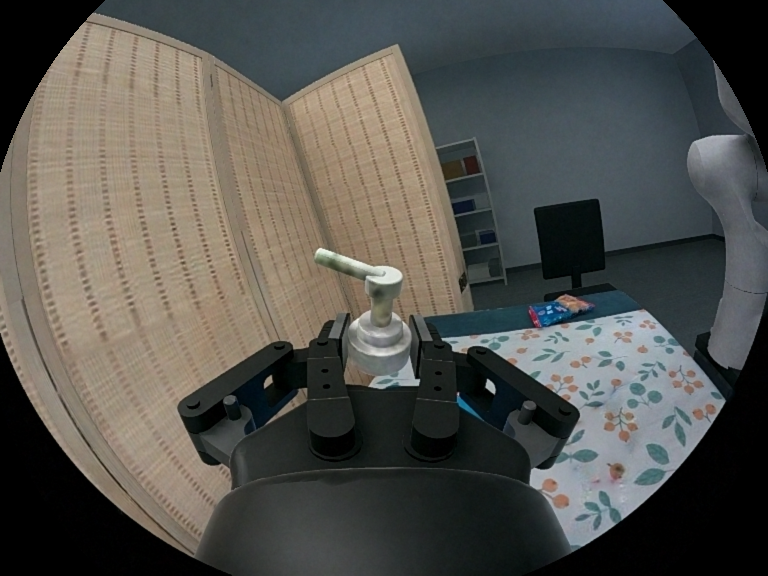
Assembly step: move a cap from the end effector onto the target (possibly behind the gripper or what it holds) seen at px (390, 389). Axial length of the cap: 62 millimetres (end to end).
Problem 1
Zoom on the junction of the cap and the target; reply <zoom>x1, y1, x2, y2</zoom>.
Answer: <zoom>310, 300, 450, 440</zoom>
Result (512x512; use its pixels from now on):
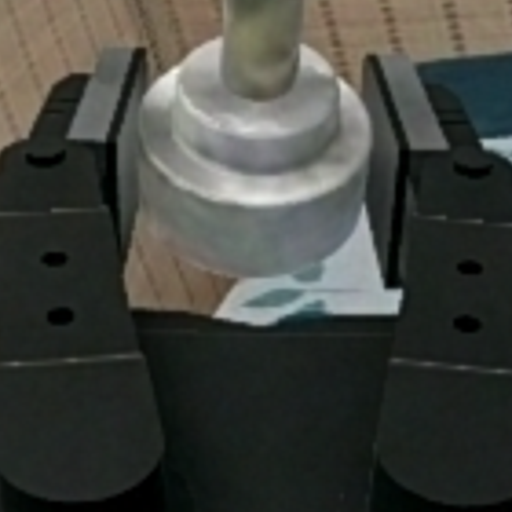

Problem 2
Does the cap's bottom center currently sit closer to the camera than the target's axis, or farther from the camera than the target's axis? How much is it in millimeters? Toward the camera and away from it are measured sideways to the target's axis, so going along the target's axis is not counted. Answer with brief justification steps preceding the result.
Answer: Bottom at [249, 195], target at [293, 328]
Gap along the axis ≈ 29.0 mm
Pushed straight on, it lands at [294, 336]
Its miss has a component of 8.0 px closer to the camera
Scale that way ≈ 3.21 px/mm
Offset = 8.0 / 3.21 = 2.5 mm
=> closer, 2.5 mm

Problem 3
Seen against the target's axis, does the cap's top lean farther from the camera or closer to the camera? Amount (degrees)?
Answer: closer, 21°

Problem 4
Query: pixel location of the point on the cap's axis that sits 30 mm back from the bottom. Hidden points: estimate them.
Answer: [261, 47]

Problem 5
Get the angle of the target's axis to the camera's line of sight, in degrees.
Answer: 56°

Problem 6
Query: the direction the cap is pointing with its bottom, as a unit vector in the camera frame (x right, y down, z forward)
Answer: [-0.07, 0.85, 0.52]

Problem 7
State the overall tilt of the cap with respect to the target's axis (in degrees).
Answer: 25°
